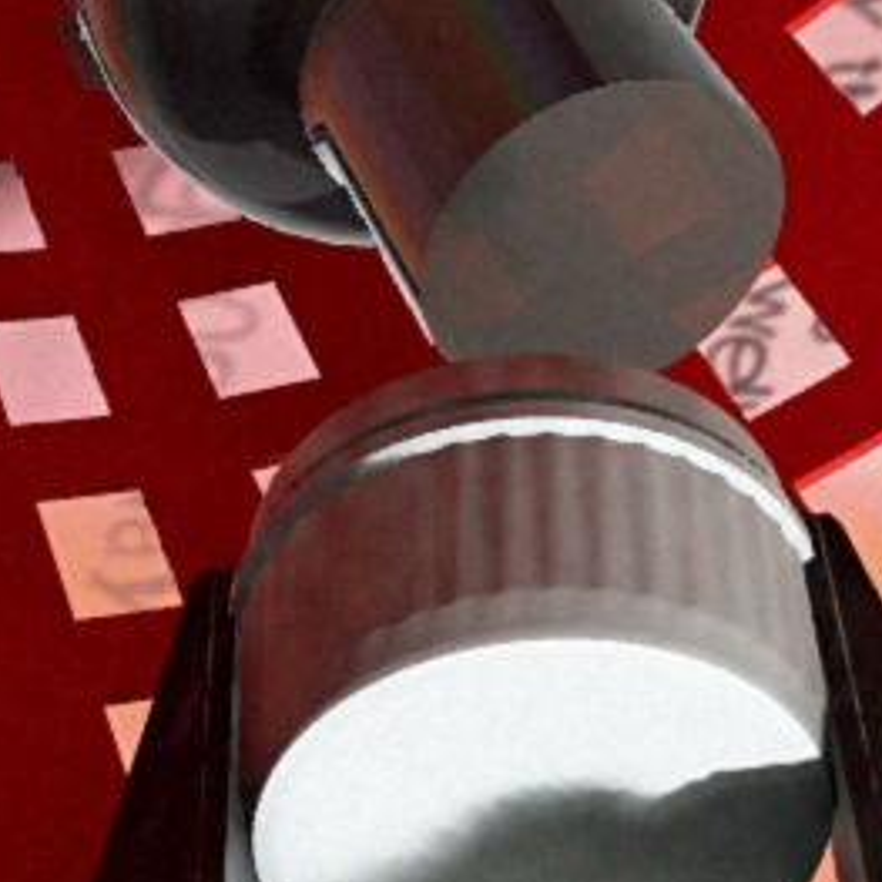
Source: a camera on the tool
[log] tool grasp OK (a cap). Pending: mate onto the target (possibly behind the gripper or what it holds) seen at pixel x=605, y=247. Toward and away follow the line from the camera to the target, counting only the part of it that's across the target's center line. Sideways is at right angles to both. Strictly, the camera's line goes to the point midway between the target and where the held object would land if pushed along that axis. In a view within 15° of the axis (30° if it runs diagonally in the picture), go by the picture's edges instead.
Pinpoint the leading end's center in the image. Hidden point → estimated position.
[520, 551]
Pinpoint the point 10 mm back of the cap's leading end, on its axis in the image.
[532, 696]
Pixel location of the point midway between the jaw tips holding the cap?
[518, 555]
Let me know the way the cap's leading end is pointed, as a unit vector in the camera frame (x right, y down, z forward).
[-0.06, -0.62, 0.78]
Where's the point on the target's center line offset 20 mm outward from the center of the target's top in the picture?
[762, 481]
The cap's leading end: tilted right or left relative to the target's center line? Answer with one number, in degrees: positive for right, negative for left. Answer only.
17
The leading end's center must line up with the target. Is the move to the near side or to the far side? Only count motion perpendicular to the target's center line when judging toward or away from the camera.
near side
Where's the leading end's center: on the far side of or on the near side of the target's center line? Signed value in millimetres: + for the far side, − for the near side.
4.1
